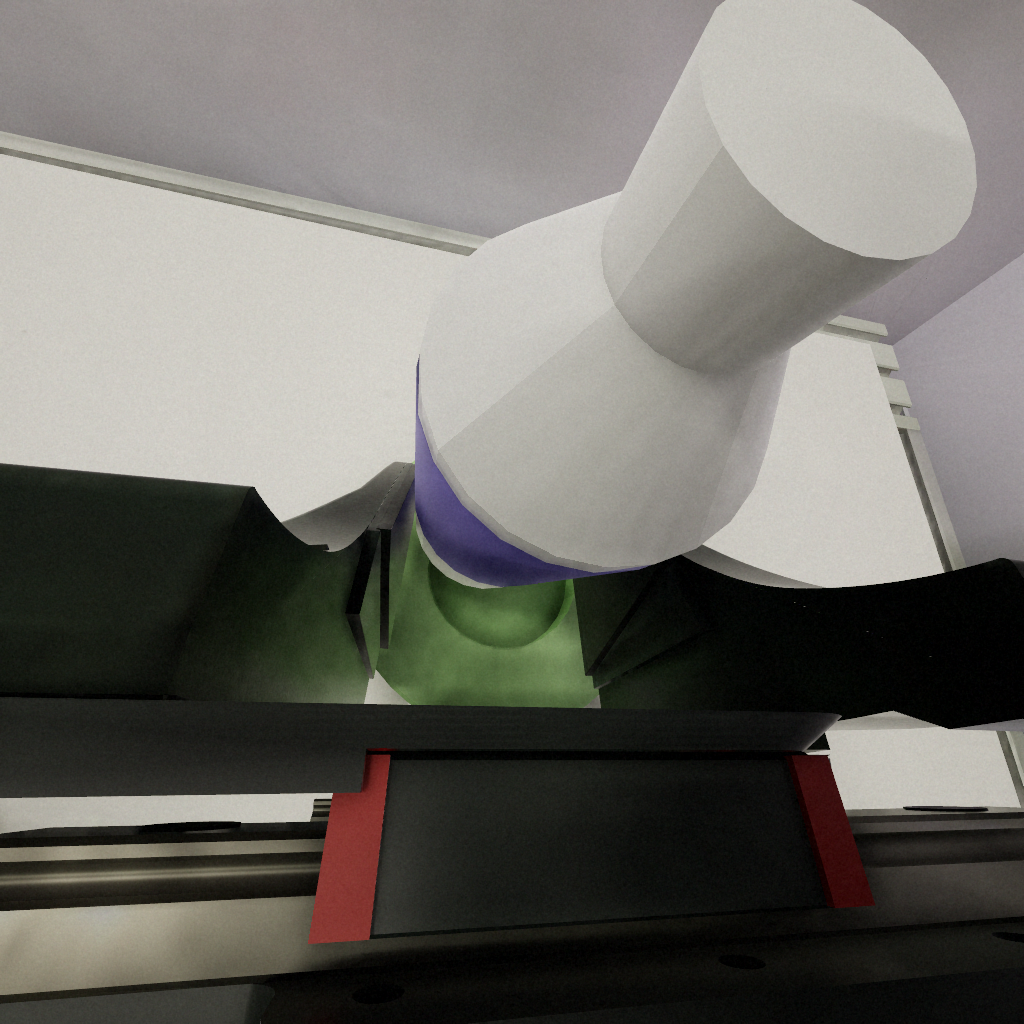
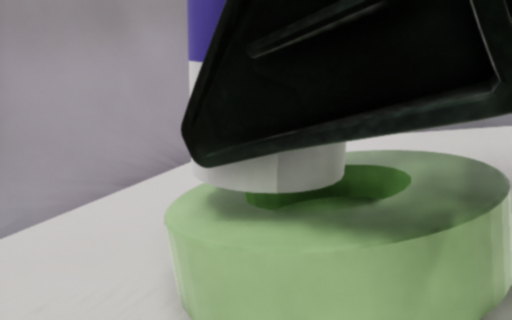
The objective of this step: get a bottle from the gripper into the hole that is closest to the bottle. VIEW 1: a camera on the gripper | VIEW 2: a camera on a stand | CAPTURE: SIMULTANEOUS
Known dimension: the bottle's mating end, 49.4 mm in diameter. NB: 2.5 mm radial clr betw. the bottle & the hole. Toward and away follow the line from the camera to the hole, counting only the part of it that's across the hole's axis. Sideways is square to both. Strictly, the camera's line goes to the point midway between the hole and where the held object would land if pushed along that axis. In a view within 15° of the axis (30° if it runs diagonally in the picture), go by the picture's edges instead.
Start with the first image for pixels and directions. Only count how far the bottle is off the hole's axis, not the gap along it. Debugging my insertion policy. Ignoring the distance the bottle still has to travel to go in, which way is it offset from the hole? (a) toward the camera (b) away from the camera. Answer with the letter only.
b
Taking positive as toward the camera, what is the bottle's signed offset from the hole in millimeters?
-10 mm
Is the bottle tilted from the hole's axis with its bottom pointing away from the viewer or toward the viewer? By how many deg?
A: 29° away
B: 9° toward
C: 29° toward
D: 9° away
D
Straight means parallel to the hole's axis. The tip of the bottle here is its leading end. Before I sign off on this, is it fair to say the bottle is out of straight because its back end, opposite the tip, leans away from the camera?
No
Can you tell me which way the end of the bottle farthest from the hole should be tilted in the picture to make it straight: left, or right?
Left
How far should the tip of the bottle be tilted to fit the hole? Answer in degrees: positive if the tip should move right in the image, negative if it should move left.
+5°
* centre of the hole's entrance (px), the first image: (504, 569)
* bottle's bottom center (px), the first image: (487, 517)
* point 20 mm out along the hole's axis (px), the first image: (516, 554)
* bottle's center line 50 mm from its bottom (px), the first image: (518, 482)
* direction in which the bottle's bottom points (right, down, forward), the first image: [-0.21, 0.19, 0.96]
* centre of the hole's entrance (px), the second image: (324, 184)
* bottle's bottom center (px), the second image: (267, 168)
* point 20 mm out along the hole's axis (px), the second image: (317, 125)
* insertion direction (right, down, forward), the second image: [0.14, 0.97, 0.19]
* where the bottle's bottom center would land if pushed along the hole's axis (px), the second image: (270, 192)
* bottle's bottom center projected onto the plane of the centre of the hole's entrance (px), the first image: (483, 525)
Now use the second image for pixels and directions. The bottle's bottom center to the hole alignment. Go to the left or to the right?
right
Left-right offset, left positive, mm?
18 mm
